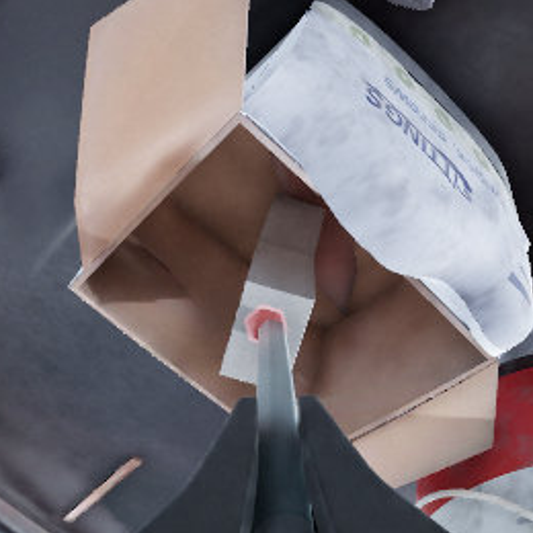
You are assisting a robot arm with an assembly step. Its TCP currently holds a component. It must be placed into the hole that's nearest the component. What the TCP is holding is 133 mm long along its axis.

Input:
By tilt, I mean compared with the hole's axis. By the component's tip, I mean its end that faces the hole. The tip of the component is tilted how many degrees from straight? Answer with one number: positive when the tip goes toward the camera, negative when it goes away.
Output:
-8.9°

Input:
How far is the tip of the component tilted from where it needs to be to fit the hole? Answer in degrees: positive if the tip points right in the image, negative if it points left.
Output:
-2.7°

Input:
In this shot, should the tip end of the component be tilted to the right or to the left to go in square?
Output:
It should be tilted to the right.

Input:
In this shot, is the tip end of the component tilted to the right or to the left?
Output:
It's tilted to the left.

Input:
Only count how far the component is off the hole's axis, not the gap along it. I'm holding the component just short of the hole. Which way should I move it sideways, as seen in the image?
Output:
Left.

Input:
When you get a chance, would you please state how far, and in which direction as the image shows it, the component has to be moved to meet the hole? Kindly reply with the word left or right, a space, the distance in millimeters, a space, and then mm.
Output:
left 2.2 mm

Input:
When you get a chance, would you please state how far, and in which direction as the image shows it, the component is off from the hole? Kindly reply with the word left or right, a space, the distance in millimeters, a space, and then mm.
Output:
right 2.2 mm

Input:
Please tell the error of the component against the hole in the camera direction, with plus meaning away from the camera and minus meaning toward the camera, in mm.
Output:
+1.3 mm
